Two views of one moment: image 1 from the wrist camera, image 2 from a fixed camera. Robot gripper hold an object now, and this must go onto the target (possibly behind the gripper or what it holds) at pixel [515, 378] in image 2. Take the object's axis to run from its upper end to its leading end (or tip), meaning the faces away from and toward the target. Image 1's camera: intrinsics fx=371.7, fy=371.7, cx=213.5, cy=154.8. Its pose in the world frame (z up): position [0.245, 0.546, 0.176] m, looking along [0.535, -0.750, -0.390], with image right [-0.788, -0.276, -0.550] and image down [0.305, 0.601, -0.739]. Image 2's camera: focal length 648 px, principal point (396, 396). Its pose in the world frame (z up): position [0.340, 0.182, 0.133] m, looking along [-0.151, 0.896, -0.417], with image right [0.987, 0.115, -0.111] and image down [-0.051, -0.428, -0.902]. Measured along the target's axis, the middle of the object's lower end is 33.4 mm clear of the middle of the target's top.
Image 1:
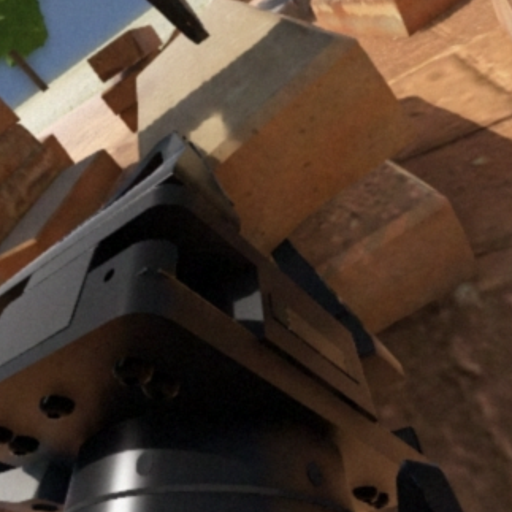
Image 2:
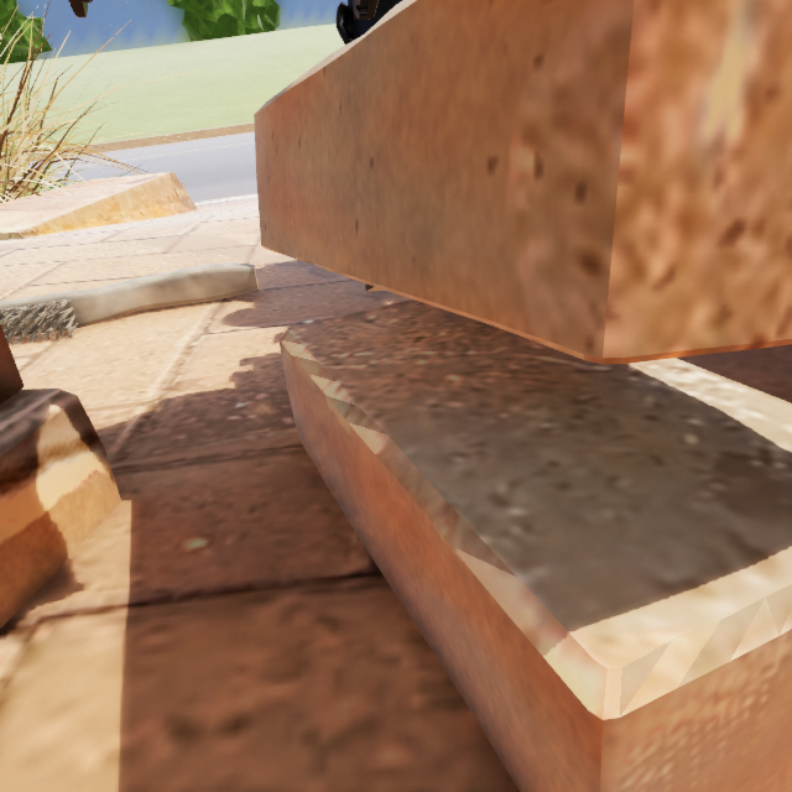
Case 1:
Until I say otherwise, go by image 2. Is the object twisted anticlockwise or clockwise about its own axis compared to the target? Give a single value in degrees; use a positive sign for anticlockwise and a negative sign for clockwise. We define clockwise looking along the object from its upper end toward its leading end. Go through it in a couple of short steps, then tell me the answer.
Across its leading end, its midline runs from (333, 274) to (655, 258)
Matched to the target, that would run from (334, 274) to (653, 258)
So it's rolled about 1° clockwise
So: -1

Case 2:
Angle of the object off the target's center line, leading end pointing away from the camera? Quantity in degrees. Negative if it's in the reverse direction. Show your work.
If it were straight, the object would be seen about 76° from end-on
It's seen about 85° from end-on
Its upper end leans 85 - 76 = 9° further from the camera, so its leading end points nearer to the camera
So: -9

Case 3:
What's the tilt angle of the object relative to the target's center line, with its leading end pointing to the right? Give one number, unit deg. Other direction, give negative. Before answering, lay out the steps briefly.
Leading end at (510, 265)
50 mm back along its center line: (519, 58)
If it were straight, that would be at (502, 55)
The difference has a component of 17.5 px to the right
At about 4.27 px/mm, that's 17.5 / 4.27 = 4.1 mm
Its upper end leans asin(4.1 / 50) = 5° that way, so its leading end points to the left
So: -5

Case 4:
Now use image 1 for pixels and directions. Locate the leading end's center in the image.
(248, 123)

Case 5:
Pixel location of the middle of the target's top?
(273, 163)

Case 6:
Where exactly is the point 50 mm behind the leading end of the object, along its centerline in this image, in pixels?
(193, 65)

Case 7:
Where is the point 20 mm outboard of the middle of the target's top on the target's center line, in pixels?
(258, 140)

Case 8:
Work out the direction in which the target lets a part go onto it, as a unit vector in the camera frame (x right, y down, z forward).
[0.55, 0.74, 0.39]

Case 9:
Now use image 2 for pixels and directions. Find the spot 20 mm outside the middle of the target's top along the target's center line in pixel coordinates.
(512, 312)

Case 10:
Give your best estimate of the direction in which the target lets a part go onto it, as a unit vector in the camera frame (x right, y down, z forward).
[0.11, 0.90, 0.42]

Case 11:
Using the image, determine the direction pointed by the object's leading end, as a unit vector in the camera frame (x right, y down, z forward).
[0.01, 0.96, 0.29]

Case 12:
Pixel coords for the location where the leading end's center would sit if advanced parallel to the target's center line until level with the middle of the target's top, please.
(514, 379)

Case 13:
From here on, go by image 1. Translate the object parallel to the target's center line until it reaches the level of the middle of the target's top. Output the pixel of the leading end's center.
(274, 163)

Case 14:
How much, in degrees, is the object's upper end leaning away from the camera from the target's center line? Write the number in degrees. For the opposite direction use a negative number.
-5

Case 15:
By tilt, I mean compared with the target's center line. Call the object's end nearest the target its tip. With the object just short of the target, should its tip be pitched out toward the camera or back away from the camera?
Out toward the camera
